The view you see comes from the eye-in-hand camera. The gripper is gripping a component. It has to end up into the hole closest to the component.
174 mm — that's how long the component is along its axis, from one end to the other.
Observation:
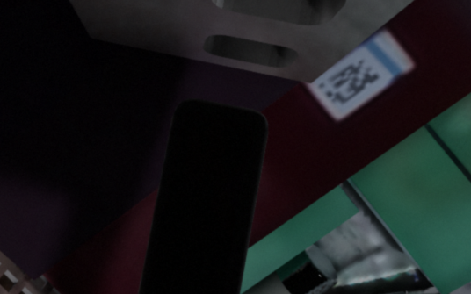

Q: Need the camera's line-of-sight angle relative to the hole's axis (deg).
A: 70
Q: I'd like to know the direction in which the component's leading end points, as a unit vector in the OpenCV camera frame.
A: [0.21, -0.96, 0.19]
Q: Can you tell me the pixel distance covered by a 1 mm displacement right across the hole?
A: 3.8
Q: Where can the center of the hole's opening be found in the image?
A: (248, 51)
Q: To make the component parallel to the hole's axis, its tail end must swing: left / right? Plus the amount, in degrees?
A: 1° left
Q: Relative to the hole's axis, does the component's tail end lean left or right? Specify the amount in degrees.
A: 1° right
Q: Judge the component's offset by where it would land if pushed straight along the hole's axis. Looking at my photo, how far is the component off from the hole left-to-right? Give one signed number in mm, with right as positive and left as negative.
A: -4.0 mm
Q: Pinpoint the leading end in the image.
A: (221, 105)
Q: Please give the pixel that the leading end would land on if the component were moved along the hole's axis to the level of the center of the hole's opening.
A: (234, 43)
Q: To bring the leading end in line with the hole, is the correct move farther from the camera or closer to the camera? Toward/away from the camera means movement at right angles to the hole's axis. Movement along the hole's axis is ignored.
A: Farther
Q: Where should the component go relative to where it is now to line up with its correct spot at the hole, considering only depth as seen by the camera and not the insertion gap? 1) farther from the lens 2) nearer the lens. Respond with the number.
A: 1
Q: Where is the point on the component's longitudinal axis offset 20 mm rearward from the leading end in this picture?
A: (207, 184)
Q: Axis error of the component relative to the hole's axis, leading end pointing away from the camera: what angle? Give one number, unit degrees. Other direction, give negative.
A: 0
